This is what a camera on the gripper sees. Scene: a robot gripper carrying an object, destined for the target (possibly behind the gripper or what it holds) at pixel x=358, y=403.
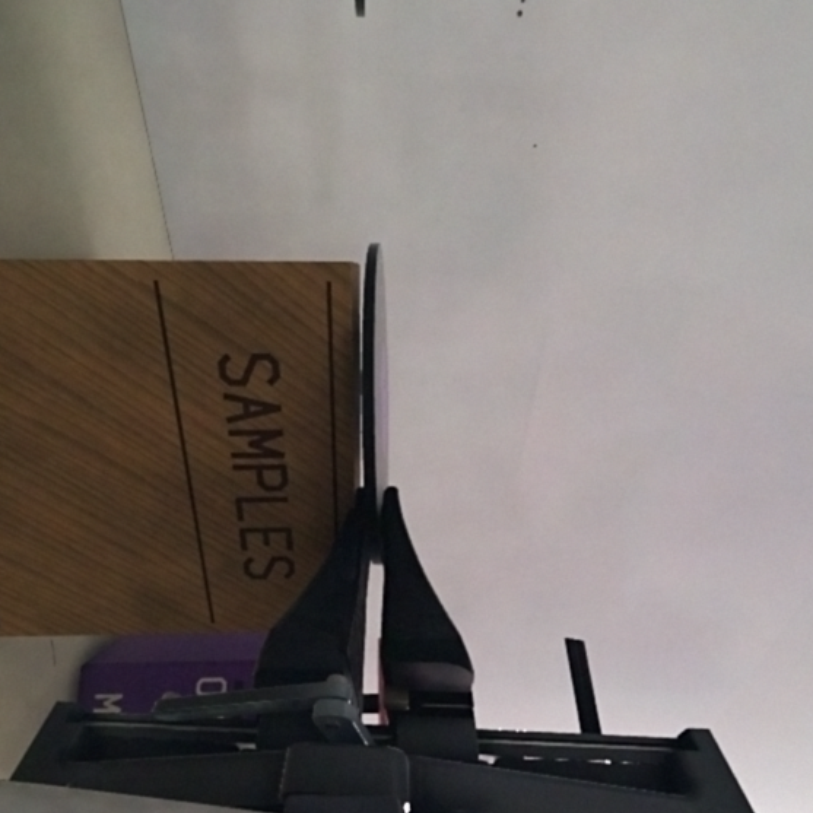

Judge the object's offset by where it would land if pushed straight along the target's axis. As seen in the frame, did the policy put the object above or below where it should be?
Above
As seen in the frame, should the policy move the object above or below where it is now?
Below
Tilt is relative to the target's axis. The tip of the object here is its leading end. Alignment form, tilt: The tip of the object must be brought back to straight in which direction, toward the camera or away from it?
The tip must be brought back 5° toward the camera.
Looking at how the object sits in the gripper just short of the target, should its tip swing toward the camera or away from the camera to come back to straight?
Its tip should swing 5° toward the camera.
